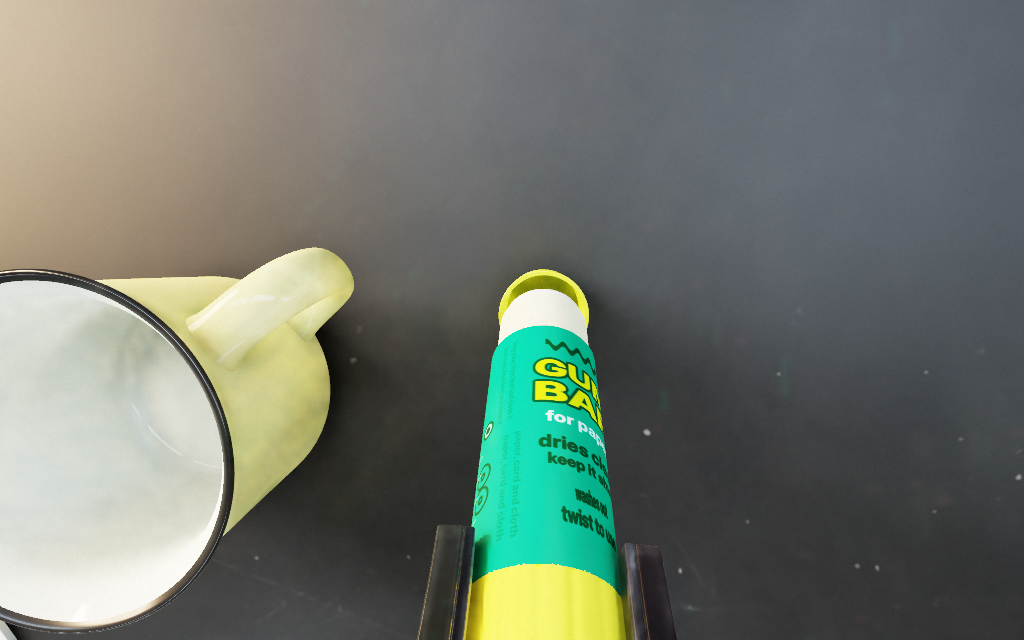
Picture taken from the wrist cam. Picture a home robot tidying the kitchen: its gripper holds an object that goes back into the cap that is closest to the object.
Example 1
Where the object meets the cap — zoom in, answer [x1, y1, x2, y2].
[290, 40, 860, 610]
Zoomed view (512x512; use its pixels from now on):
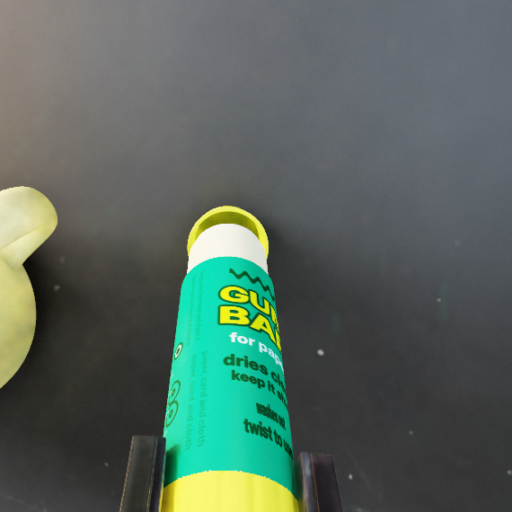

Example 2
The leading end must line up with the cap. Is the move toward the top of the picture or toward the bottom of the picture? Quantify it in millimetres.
up, 0.5 mm

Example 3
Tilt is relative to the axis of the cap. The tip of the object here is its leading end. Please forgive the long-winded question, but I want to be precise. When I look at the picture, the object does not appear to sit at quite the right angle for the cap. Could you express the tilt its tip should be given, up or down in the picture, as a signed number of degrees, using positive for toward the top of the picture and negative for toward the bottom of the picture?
-28.0°

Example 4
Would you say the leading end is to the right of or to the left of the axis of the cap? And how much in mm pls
left, 0.2 mm
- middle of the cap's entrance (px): [227, 247]
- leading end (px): [227, 252]
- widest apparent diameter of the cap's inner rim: 73 px
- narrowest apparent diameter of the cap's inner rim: 71 px
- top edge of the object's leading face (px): [227, 222]
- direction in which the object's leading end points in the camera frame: [0.05, -0.57, 0.82]

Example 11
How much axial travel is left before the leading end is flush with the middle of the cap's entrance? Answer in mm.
Unclear when looking along the axis: about 0 to 14 mm. A look from the side would settle it.
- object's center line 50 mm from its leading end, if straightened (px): [229, 274]
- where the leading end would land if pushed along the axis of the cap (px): [227, 249]
